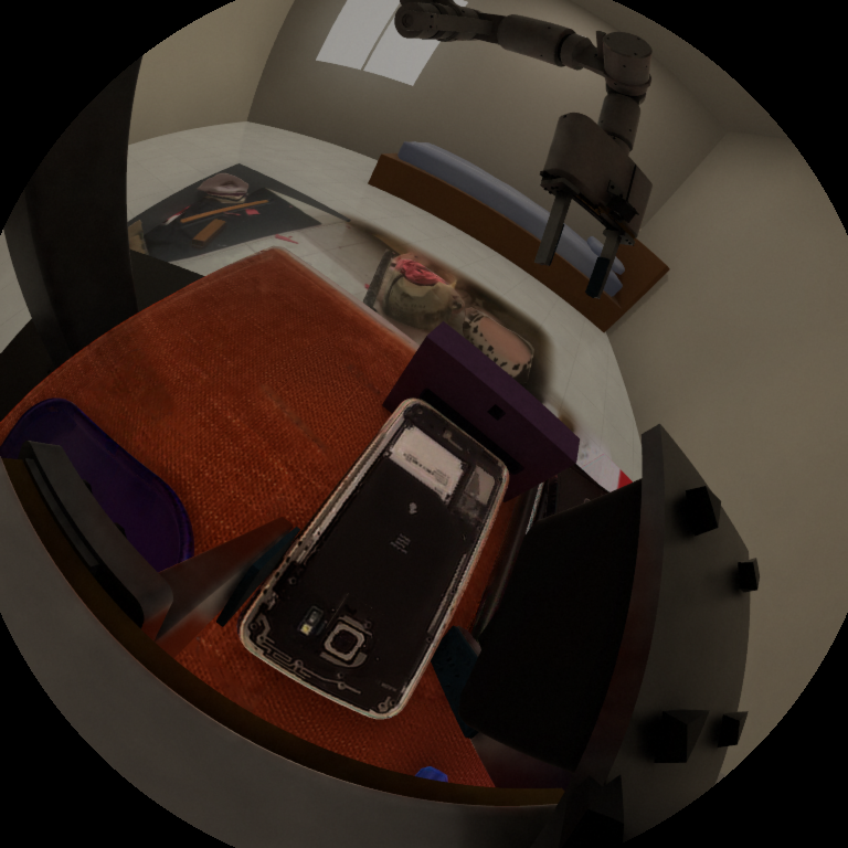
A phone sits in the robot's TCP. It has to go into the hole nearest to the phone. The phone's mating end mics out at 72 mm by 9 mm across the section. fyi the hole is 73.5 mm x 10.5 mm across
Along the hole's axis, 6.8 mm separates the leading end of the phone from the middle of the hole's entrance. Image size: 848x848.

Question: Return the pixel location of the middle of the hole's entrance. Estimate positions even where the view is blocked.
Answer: (472, 433)
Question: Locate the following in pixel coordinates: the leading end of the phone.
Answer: (461, 434)
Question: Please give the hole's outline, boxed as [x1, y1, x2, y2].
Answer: [417, 386, 525, 475]
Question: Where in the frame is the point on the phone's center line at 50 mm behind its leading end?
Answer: (420, 507)
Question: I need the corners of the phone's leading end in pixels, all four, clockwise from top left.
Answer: (420, 395), (508, 463), (498, 469), (413, 404)
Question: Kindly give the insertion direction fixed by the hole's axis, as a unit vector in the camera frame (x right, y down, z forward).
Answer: [0.44, -0.60, 0.67]
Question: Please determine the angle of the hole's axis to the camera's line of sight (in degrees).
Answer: 44.8°
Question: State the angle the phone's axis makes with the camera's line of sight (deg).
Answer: 48.8°
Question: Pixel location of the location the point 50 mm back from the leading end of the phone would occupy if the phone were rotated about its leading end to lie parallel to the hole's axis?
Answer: (420, 503)
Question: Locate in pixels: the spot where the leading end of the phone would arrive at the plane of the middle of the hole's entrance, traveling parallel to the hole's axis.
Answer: (465, 426)
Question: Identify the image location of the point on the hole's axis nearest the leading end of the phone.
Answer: (468, 441)
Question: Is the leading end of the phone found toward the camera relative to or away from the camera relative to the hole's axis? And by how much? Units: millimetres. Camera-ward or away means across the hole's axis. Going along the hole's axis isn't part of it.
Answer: toward, 1.9 mm
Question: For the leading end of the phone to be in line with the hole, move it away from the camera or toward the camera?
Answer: away
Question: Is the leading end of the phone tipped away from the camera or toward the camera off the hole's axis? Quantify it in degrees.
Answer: toward, 2.9°
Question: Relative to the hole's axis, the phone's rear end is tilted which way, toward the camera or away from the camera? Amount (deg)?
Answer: away, 2.9°
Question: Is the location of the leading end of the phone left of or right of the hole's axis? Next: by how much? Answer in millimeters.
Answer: left, 5.3 mm
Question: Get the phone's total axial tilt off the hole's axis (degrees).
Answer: 3.1°
